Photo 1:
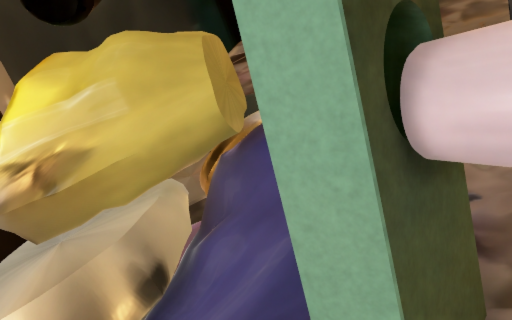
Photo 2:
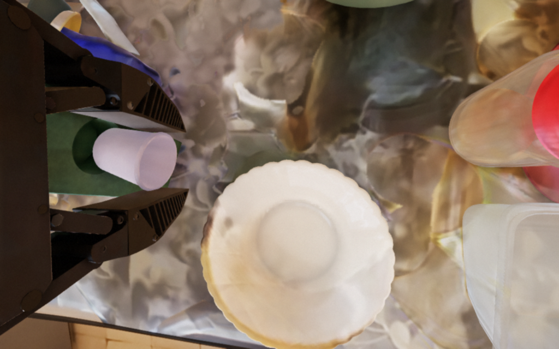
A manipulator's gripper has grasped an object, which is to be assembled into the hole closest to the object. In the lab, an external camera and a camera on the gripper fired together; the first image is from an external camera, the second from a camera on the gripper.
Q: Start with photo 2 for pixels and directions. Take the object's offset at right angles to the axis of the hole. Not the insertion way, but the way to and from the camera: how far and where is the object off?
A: 8.0 mm too far from the camera

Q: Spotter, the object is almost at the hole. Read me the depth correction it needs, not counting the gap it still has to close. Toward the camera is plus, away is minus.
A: +8.0 mm
